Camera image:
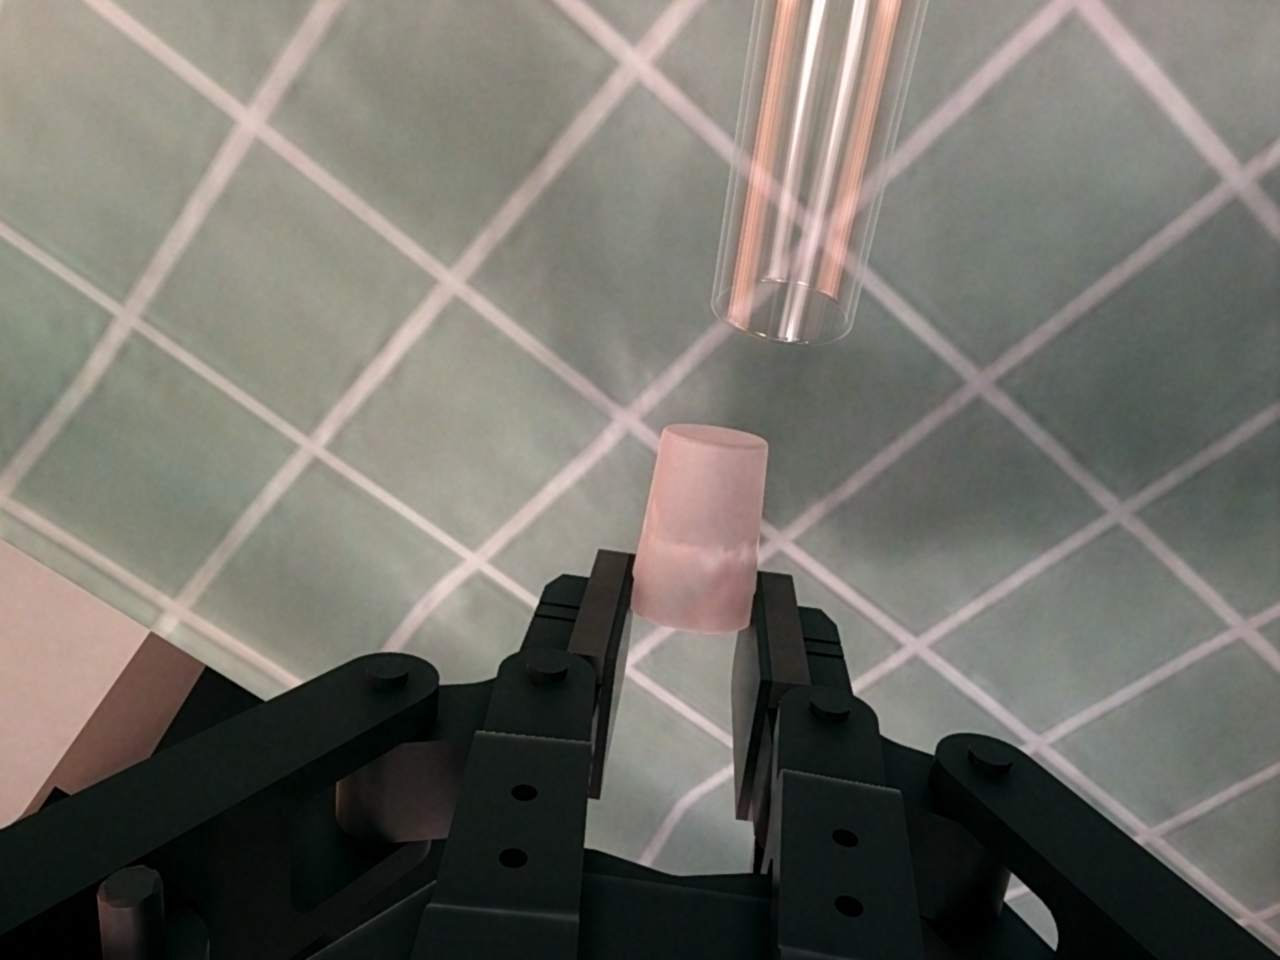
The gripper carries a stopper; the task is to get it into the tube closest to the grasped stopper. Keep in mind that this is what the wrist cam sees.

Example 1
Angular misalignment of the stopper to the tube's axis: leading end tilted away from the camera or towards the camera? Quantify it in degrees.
23° away

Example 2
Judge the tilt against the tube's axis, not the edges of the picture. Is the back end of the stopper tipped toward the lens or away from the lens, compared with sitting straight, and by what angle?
Toward the lens, 23°

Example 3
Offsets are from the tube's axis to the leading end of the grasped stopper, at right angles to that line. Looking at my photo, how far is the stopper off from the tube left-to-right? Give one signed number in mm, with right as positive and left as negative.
-6.2 mm

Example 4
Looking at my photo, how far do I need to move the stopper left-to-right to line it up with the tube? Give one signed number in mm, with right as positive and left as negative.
+6.2 mm

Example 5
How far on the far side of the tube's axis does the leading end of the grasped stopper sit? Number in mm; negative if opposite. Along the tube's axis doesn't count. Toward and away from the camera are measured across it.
-2.5

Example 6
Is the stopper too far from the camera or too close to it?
Too close to the camera, by 2.5 mm.
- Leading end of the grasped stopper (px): (716, 433)
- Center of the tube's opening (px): (781, 312)
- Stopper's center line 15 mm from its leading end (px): (701, 530)
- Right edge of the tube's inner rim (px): (846, 322)
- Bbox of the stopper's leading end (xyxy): [662, 422, 769, 445]
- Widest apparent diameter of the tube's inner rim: 131 px
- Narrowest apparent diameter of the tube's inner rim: 57 px
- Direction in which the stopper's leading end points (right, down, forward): [0.13, -0.97, -0.21]
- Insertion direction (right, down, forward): [0.09, -0.81, -0.58]
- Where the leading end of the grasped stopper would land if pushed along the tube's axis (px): (735, 313)
